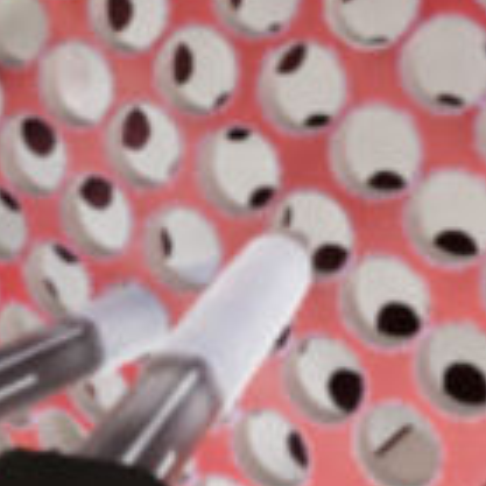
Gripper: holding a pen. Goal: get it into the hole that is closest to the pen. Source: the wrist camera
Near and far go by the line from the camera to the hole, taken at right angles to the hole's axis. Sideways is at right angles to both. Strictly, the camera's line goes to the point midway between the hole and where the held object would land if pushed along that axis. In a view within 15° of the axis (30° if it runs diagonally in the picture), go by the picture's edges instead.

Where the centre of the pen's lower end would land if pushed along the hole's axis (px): (309, 233)
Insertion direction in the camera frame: [0.39, -0.04, 0.92]

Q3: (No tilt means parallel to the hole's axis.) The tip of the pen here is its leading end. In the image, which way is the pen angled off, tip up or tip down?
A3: Tip up

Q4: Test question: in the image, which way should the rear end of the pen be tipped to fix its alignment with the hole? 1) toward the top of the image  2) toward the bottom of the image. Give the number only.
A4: 1

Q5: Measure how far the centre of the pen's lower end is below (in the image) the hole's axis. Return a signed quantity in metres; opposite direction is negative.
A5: -0.0002

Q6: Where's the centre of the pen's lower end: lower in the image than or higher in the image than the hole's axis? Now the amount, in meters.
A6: 0.0002 m higher
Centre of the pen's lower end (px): (297, 240)
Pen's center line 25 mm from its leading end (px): (253, 298)

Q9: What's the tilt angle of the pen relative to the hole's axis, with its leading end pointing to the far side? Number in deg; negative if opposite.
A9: +7

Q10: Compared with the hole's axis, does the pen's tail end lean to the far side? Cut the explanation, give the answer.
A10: No
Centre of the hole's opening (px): (310, 235)
